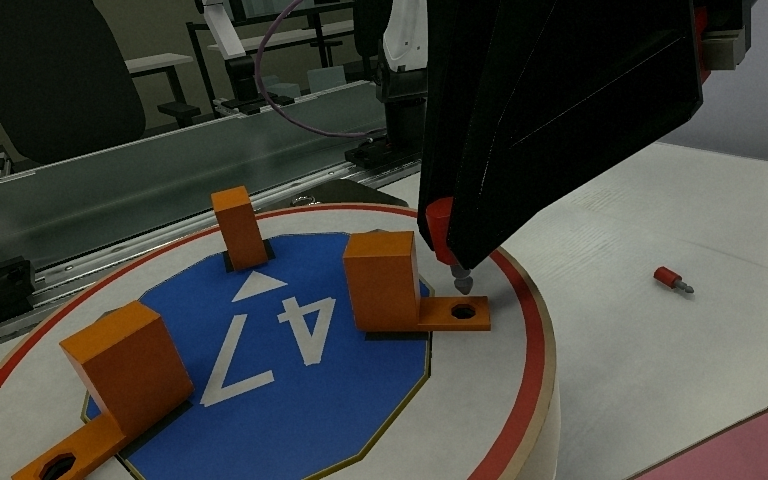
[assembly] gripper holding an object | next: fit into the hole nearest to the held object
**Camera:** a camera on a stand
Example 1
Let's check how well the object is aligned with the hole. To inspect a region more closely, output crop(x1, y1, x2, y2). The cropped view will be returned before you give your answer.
crop(430, 250, 530, 350)
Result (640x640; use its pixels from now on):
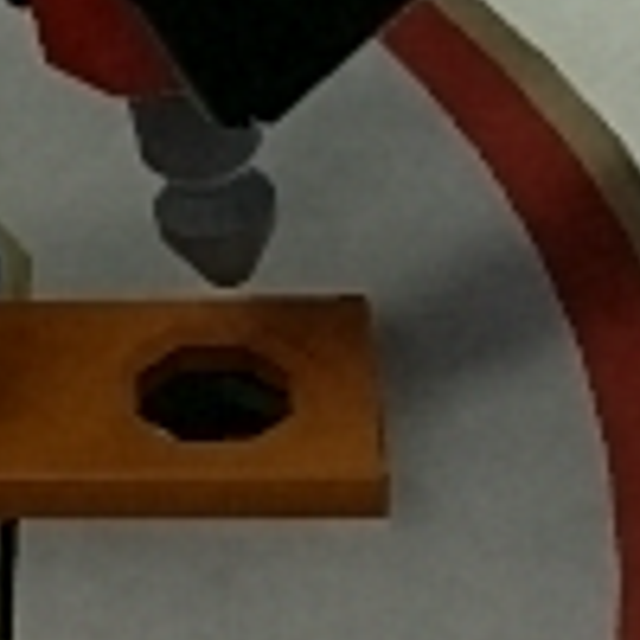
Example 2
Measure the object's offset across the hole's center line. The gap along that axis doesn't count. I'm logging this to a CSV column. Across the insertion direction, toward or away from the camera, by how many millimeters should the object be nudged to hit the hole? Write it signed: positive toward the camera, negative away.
3
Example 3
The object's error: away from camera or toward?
Away from the camera.
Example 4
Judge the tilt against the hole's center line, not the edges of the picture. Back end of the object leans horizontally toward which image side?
Left
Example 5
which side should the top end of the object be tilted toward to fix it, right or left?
right
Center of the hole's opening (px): [213, 380]
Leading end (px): [231, 276]
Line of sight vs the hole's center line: 51 degrees
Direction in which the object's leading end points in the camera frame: [0.26, 0.84, 0.47]
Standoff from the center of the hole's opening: 4 mm
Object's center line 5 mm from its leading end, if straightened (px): [227, 194]
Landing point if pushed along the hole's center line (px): [233, 347]
